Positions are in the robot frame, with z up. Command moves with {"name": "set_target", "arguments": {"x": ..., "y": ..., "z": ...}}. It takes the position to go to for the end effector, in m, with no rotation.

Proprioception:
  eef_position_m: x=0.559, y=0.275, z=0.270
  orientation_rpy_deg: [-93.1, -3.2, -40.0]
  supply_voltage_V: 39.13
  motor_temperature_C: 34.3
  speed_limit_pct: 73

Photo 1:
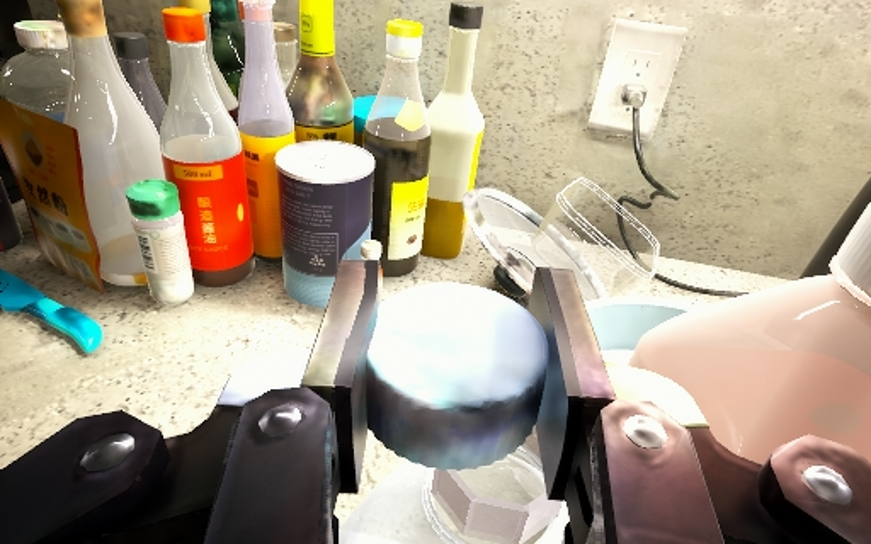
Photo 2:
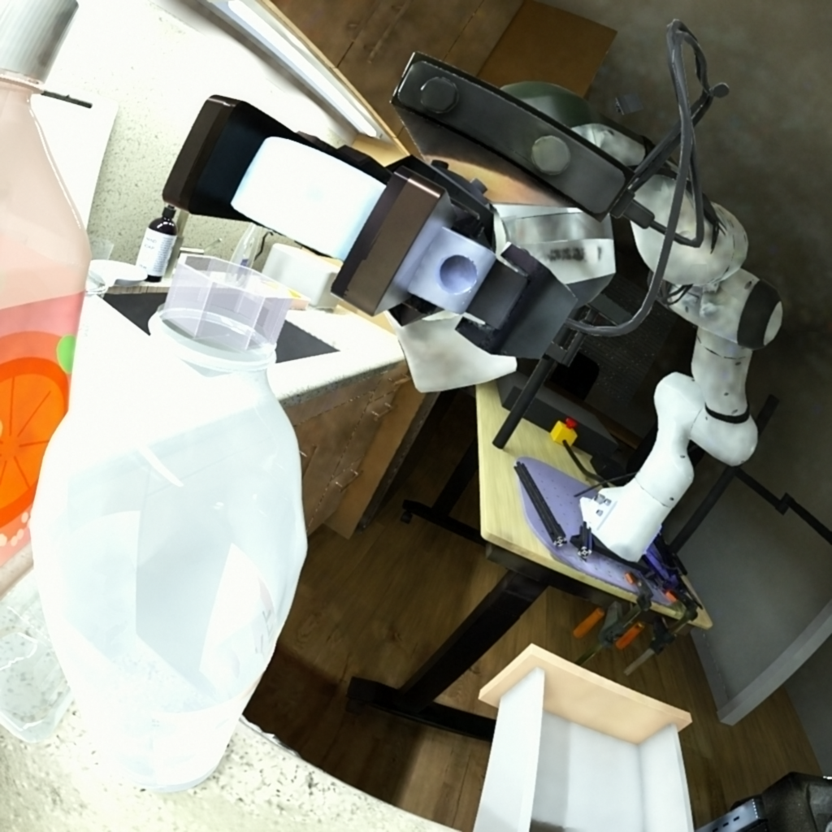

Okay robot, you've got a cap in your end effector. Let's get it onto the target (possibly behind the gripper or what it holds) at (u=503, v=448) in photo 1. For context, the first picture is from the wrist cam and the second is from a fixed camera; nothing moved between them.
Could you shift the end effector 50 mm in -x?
{"name": "set_target", "arguments": {"x": 0.509, "y": 0.275, "z": 0.270}}
